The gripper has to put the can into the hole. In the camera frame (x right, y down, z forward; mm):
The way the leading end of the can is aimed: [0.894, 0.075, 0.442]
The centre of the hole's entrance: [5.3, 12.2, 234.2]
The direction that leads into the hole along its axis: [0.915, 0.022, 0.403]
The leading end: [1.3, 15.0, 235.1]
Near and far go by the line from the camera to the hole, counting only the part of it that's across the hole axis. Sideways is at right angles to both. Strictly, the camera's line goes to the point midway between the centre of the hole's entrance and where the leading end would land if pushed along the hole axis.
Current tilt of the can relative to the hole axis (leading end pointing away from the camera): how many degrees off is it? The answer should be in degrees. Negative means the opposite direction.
3

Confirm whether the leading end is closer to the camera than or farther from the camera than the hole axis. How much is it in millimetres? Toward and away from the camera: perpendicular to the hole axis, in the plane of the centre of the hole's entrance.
farther, 2.6 mm

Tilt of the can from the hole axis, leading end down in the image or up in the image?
down

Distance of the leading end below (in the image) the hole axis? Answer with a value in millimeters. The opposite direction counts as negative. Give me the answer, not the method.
2.7
